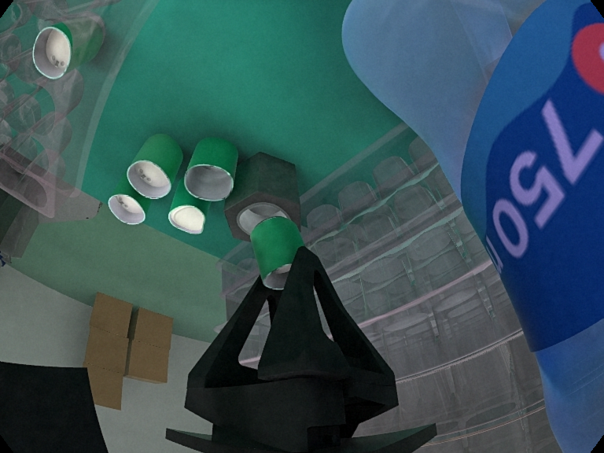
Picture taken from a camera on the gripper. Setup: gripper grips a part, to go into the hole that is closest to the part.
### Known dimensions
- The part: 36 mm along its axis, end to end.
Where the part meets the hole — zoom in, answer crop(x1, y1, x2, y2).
crop(200, 170, 330, 300)
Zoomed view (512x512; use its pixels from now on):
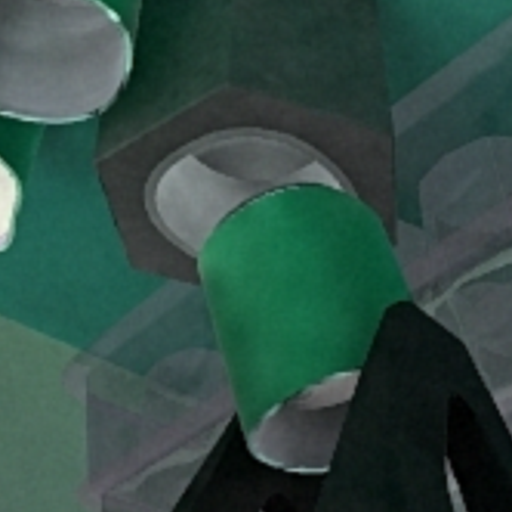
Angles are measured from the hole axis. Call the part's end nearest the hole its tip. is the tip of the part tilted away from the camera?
no
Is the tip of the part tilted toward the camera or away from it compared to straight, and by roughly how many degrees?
Toward the camera, 2°
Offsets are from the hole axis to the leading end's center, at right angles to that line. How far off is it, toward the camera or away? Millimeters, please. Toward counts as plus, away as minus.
+3.1 mm
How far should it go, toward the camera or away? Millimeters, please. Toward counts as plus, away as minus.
-3.1 mm
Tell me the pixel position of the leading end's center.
(285, 230)
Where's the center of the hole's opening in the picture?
(252, 207)
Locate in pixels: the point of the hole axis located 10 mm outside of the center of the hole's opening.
(252, 254)
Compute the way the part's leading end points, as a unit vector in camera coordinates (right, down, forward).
[-0.33, -0.76, 0.56]
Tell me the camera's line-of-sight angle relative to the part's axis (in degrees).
54
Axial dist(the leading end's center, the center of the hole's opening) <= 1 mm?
No
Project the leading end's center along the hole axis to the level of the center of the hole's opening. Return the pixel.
(284, 194)
